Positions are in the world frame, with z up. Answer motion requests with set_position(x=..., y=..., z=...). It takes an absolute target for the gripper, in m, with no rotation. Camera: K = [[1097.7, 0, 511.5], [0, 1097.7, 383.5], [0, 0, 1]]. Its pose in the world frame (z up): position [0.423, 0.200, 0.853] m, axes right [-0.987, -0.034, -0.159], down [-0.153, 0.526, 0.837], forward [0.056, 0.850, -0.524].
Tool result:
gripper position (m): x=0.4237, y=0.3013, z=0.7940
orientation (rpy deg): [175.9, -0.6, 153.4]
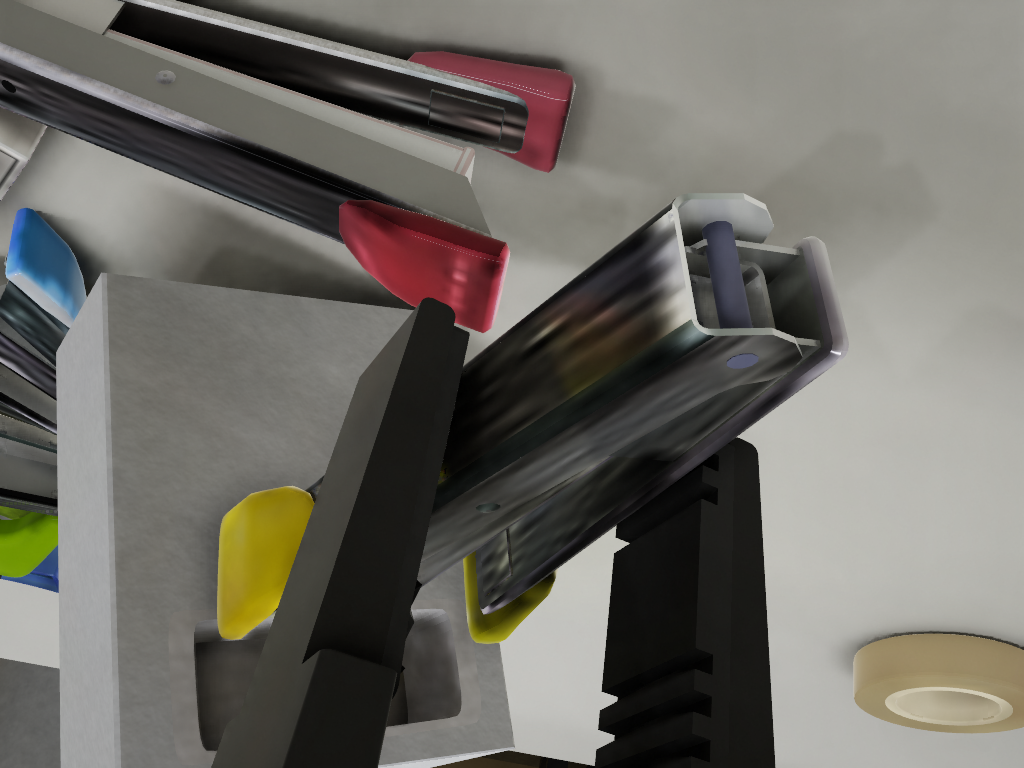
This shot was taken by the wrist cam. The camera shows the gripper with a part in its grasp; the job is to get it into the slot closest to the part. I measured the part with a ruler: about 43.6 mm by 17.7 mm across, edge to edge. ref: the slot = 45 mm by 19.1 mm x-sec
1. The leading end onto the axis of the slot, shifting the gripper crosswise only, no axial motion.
set_position(x=0.4176, y=0.3049, z=0.8017)
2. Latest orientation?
[175.9, -0.6, 153.4]
